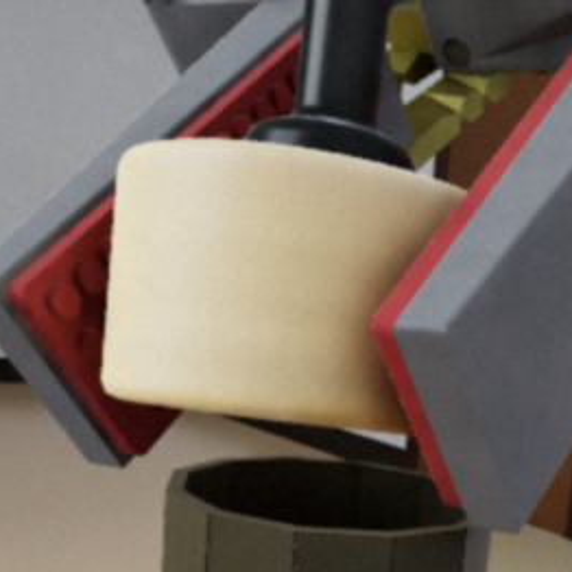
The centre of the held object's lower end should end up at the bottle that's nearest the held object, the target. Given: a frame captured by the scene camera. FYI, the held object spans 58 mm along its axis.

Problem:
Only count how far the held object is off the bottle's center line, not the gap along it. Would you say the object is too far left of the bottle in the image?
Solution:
Yes

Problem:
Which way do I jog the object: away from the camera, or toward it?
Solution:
toward

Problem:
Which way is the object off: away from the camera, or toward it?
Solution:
away

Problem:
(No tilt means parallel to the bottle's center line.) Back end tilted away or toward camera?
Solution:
away
